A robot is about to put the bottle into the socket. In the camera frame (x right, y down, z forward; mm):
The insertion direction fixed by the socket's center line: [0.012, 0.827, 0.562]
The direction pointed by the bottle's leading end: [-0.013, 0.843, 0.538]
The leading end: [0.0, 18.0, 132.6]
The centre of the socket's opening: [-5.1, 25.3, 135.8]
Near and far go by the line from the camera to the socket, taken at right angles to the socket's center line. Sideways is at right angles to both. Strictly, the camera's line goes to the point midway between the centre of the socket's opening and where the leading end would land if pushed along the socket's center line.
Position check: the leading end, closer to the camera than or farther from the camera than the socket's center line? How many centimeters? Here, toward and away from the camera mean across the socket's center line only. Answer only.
farther, 0.1 cm

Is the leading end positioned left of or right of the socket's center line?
right

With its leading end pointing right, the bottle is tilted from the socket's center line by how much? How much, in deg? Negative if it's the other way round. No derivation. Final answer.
-1

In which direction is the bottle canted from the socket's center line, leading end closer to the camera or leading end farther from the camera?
closer
